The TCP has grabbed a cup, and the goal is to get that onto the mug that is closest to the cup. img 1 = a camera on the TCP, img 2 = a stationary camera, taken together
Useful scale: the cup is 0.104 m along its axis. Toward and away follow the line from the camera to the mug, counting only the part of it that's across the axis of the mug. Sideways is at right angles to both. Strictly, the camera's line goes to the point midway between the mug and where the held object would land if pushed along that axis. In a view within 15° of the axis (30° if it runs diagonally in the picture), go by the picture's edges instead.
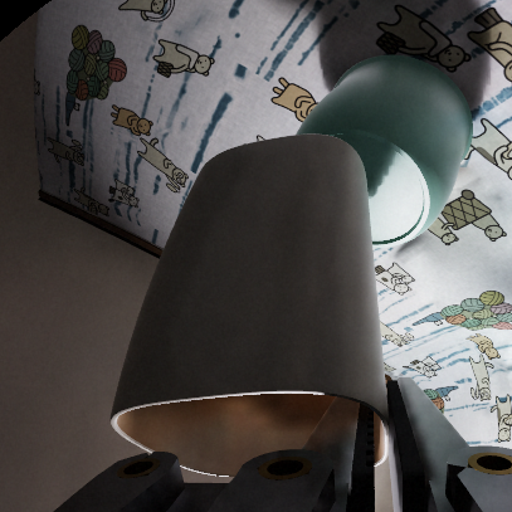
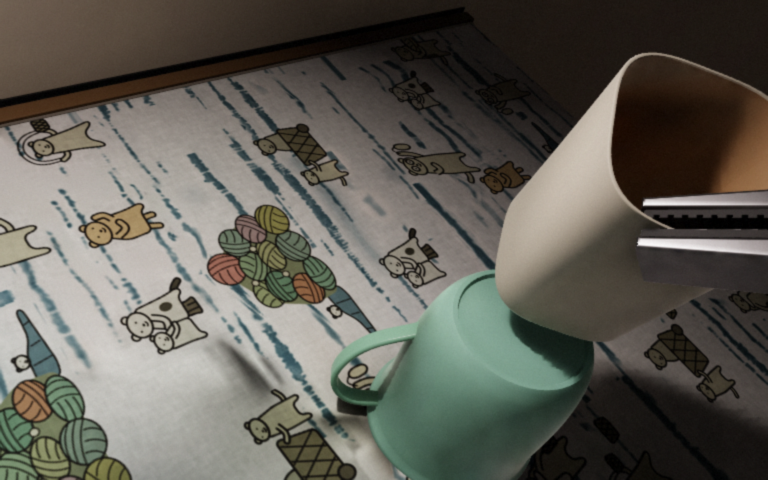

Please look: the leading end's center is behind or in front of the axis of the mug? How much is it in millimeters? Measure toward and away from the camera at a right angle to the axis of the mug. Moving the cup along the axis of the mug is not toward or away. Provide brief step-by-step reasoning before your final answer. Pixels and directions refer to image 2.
Image 2: leading end at [565, 265], mug at [524, 326]
Image 1: leading end at [286, 203], mug at [357, 194]
Let g be the gap along the axis, d the offset away from image 2's camera, and s the offset to the right in image 2
s ≈ -2.0 mm
In image 2 it looks 32.8 mm out along the axis: 0.71 g + 0.7 d = 32.8
In image 1 it looks -24.4 mm across the axis (right is positive): -1.0 d = -24.4
Solving: g = 22.1 mm, d = 24.4 mm
=> 24.4 mm behind
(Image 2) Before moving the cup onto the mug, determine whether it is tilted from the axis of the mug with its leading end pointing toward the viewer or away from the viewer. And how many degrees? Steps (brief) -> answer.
If it were straight, the cup would be seen about 51° from end-on
It's seen about 35° from end-on
Its tail end leans 51 - 35 = 16° toward the viewer, so its leading end points away from the viewer
=> 16° away
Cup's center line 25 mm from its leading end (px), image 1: [280, 241]
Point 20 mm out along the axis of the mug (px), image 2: [544, 300]
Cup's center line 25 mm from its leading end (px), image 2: [592, 243]
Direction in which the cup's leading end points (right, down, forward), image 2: [-0.24, 0.39, 0.89]
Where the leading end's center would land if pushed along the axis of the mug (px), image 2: [543, 294]
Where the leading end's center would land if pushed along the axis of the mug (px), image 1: [306, 175]
